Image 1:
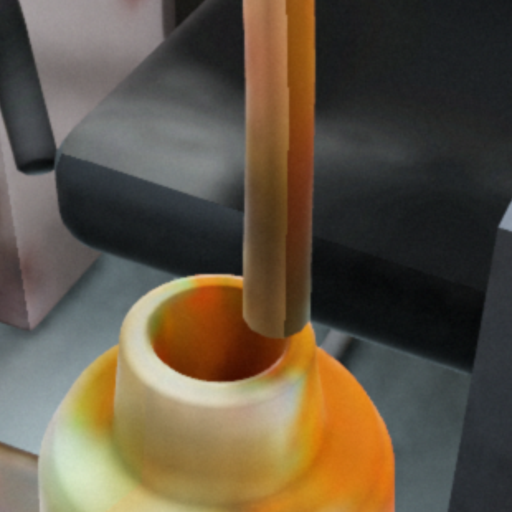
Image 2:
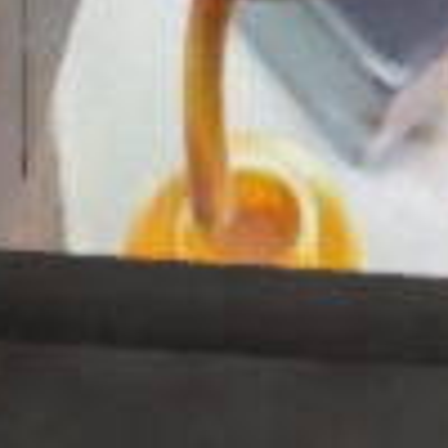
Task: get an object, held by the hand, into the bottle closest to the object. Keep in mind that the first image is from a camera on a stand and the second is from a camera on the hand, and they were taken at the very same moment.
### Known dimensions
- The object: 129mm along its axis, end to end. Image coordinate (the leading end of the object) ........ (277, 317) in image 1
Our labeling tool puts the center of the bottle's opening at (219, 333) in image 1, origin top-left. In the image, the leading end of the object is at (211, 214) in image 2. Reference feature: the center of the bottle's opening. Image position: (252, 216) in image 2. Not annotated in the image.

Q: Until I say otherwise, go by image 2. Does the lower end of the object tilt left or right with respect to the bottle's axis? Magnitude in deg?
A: right, 1 degree

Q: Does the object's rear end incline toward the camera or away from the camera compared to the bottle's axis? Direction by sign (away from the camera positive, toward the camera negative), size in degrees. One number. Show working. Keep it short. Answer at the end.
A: If it were straight, the object would be seen about 17° from end-on
It's seen about 24° from end-on
Its rear end leans 24 - 17 = 7° away from the camera, so its lower end points toward the camera
=> +7

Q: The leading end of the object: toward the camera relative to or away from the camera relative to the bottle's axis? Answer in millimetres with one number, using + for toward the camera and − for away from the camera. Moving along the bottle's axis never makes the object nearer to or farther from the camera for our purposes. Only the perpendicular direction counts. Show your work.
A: Image 2: lower end at (211, 214), bottle at (252, 216)
Image 1: lower end at (277, 317), bottle at (219, 333)
Let g be the gap along the axis, d the offset away from image 2's camera, and s the offset to the right in image 2
s ≈ -6.2 mm
In image 2 it looks -1.1 mm out along the axis: 0.3 g + 0.95 d + 0.04 s = -1.1
In image 1 it looks 1.6 mm out along the axis: 0.73 g - 0.45 d + 0.51 s = 1.6
Solving: g = 5.0 mm, d = -2.5 mm
=> +2.5
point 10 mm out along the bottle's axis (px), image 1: (217, 259)
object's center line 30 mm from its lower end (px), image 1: (259, 79)
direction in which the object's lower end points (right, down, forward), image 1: [-0.09, 0.59, 0.81]
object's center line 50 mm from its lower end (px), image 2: (232, 33)
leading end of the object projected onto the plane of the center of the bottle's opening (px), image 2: (210, 225)
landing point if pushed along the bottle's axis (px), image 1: (276, 353)

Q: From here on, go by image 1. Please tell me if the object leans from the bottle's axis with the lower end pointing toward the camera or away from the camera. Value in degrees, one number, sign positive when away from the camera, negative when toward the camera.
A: +6

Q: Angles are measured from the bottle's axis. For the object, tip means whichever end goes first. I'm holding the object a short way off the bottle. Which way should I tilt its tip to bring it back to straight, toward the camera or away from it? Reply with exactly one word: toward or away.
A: toward
